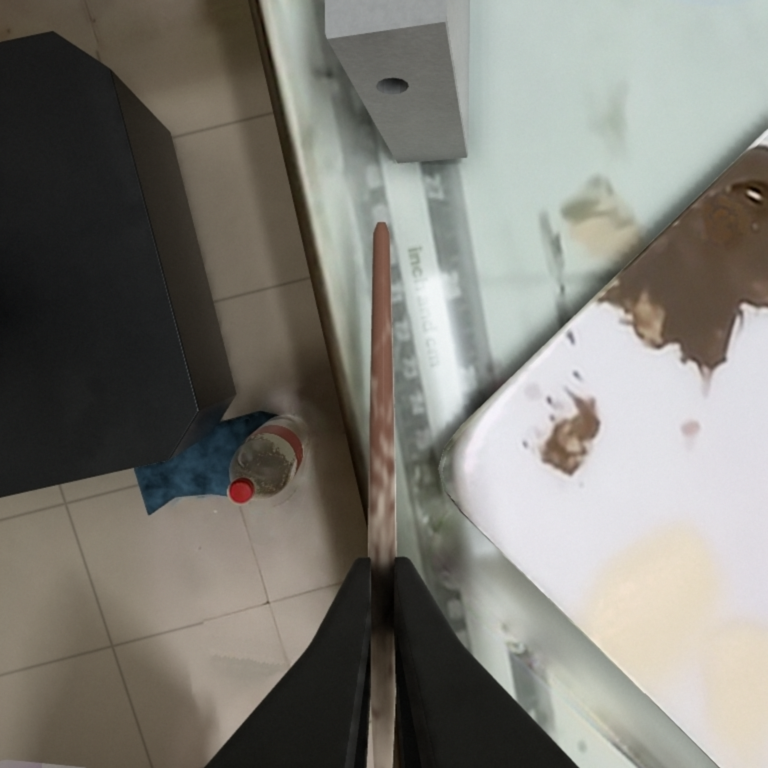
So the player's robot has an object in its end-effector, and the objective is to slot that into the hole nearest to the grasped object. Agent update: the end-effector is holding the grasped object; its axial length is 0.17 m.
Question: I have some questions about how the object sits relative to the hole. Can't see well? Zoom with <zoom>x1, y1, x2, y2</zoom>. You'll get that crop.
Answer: <zoom>200, 0, 600, 400</zoom>
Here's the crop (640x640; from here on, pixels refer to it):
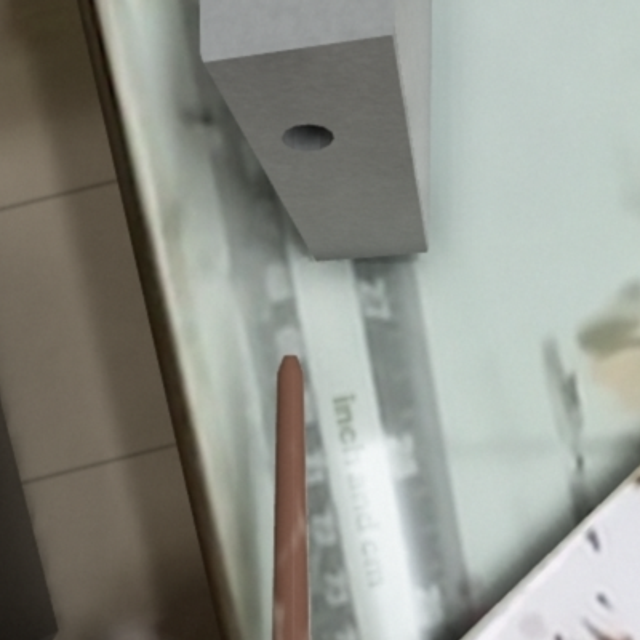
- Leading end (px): [290, 355]
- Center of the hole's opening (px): [307, 138]
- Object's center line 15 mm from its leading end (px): [290, 485]
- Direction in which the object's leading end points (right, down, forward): [0.00, -0.98, -0.18]
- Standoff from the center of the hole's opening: 23.4 mm
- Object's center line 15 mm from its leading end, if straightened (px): [290, 485]
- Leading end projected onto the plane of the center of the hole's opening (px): [289, 145]

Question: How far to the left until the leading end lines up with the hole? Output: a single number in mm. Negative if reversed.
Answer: -2.1

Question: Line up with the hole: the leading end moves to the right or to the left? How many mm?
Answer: 2.1 mm right

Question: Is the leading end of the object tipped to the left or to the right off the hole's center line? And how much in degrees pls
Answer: 0.1 degrees right

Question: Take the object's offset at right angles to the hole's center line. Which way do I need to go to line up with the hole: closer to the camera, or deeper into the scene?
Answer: Closer to the camera.

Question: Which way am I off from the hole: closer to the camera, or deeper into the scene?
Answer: Deeper into the scene.

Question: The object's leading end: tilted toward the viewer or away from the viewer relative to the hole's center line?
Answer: Toward
